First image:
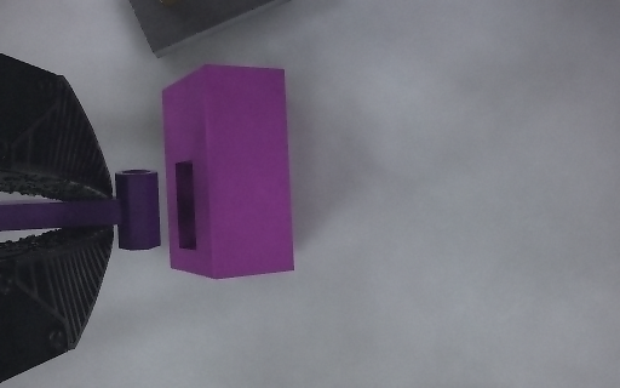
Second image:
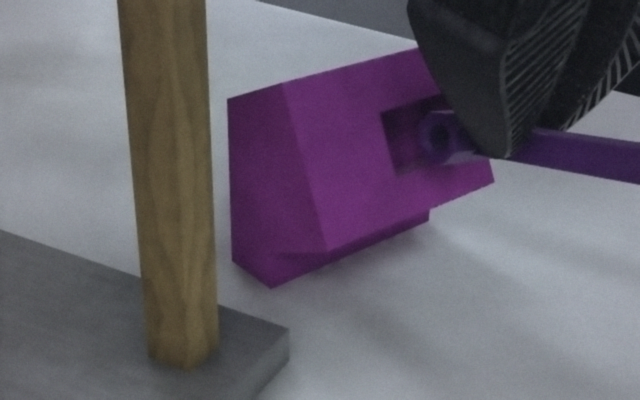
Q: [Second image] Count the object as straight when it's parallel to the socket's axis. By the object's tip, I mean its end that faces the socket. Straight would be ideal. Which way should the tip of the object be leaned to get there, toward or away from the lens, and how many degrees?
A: Away from the lens, 2°

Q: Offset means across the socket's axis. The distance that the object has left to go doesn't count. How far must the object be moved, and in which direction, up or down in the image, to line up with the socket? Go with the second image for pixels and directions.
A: 1 mm up

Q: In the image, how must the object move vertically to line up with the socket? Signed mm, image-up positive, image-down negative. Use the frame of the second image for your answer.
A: +1 mm

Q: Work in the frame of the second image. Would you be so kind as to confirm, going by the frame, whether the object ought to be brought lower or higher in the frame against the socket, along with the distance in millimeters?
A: Higher, 1 mm

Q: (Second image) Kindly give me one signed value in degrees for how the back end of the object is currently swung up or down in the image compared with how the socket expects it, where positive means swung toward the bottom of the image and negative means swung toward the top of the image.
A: +14°

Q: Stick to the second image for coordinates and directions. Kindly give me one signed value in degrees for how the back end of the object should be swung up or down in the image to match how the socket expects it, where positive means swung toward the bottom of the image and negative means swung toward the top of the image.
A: -14°

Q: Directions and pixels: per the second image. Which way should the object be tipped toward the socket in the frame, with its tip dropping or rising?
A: dropping

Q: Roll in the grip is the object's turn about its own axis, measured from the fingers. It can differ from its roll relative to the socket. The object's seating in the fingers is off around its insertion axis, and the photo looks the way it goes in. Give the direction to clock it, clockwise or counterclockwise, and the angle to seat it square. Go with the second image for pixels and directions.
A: counterclockwise, 11°

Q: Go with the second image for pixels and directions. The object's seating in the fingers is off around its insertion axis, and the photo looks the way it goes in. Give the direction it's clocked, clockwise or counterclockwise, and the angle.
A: clockwise, 11°

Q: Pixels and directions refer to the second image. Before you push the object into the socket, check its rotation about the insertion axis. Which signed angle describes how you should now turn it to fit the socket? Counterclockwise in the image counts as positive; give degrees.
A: +10°
